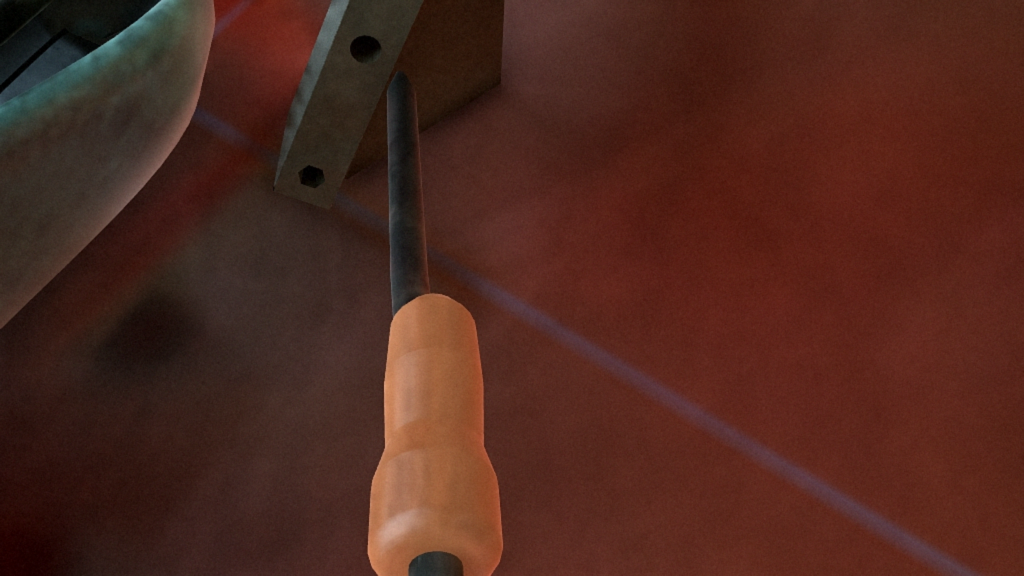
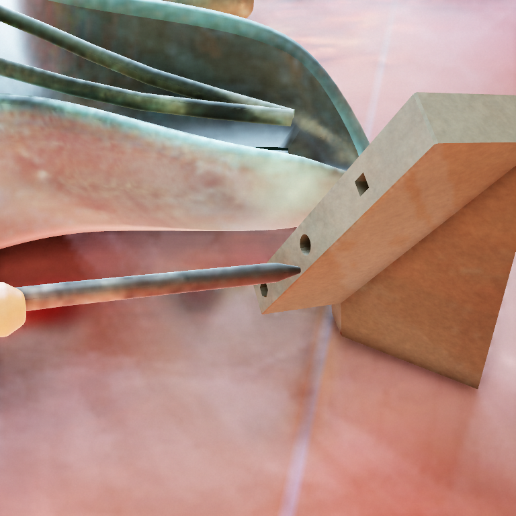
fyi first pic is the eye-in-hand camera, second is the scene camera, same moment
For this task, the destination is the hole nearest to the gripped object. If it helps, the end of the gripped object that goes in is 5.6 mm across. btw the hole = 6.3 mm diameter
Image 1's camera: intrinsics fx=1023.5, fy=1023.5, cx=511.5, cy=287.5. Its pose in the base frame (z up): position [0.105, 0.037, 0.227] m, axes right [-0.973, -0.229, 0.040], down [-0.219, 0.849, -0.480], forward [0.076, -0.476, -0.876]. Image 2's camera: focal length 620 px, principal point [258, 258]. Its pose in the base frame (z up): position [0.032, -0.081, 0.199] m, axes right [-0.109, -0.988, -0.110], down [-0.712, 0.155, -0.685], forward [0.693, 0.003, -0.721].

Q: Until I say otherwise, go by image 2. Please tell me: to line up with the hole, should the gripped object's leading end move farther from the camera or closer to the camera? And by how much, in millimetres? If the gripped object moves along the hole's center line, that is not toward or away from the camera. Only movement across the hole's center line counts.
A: 3 mm farther
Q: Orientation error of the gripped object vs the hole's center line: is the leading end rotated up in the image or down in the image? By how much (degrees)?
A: 1 degree down
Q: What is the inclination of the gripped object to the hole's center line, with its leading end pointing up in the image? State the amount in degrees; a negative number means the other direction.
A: -1
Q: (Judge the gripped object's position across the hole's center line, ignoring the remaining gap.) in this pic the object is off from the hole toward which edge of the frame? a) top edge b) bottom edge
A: b
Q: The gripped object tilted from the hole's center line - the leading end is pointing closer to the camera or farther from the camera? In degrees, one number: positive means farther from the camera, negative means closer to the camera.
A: 3
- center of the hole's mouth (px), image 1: [365, 49]
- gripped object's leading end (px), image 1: [400, 75]
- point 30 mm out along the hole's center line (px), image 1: [358, 130]
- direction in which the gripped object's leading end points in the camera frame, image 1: [-0.09, -0.62, 0.78]
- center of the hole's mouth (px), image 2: [305, 244]
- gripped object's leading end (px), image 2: [299, 270]
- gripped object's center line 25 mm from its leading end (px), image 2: [220, 277]
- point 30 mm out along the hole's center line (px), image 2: [209, 253]
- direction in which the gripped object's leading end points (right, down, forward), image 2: [0.88, -0.07, 0.48]
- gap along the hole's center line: 4 mm
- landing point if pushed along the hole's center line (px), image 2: [312, 268]
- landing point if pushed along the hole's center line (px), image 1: [401, 64]
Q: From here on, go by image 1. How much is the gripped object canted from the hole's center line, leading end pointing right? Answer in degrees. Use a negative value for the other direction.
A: -1
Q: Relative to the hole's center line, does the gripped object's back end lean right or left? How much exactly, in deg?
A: 1 degree right
